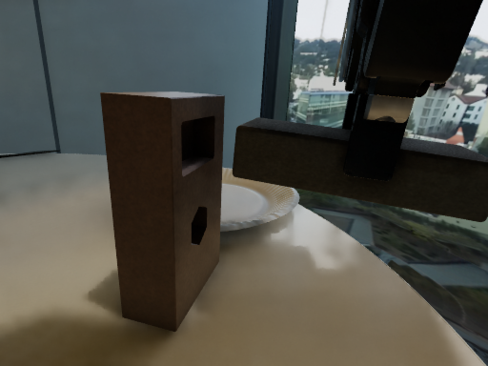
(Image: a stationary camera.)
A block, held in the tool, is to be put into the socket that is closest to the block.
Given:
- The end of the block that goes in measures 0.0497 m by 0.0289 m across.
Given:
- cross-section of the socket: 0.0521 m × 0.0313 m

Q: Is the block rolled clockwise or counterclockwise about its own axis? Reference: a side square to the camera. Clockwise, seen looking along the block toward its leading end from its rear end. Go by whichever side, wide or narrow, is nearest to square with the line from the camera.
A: counterclockwise

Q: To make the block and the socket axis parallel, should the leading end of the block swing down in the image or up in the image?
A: down

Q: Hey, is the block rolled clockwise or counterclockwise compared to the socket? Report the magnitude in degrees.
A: counterclockwise, 1°
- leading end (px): [244, 143]
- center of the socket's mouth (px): [200, 142]
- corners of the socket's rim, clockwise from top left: [181, 122], [215, 114], [214, 158], [181, 177]
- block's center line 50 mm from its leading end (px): [327, 156]
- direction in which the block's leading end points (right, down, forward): [-0.96, -0.18, 0.20]
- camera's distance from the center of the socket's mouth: 18.6 cm

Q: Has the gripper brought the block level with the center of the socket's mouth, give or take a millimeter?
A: no
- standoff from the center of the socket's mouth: 28.7 mm
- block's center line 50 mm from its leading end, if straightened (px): [328, 152]
